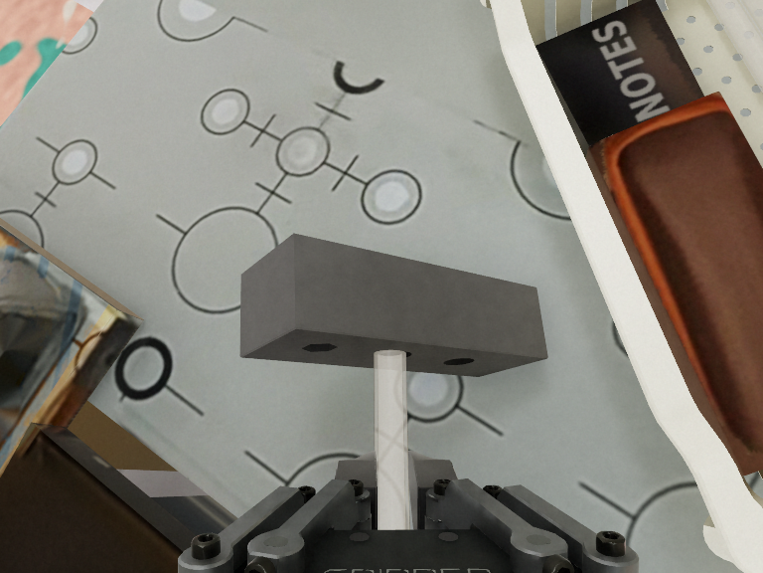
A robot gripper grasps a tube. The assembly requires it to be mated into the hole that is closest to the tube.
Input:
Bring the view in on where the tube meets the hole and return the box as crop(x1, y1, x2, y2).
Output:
crop(310, 300, 470, 460)
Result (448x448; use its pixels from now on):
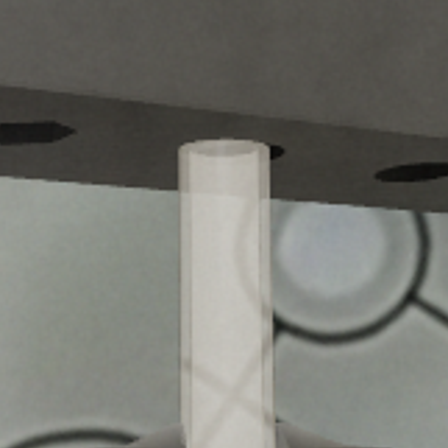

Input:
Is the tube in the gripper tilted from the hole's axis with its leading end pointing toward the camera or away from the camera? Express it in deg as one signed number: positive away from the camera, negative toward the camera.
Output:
-1

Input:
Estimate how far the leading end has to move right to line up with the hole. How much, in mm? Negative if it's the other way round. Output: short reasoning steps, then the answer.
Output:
Leading end at (223, 149), hole at (238, 154)
Gap along the axis ≈ 0.5 mm
Pushed straight in, it lands at (223, 145)
Its miss has a component of 14.6 px left
Scale that way ≈ 6.89 px/mm
Offset = 14.6 / 6.89 = 2.1 mm
So: +2.1

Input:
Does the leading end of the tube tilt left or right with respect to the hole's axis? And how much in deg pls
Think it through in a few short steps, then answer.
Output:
Leading end at (223, 149)
30 mm back along its center line: (226, 365)
If it were straight, that would be at (239, 364)
The difference has a component of 12.5 px left
At about 7.28 px/mm, that's 12.5 / 7.28 = 1.7 mm
Its rear end leans asin(1.7 / 30) = 3° that way, so its leading end points right
So: Right, 3°

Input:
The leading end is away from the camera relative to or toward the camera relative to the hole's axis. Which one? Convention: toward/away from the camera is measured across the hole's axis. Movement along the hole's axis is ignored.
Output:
Toward

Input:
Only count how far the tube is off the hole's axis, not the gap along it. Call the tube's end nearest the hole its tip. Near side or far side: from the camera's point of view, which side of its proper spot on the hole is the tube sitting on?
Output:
Near side
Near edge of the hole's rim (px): (238, 143)
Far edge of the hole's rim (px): (239, 165)
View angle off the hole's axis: 77°
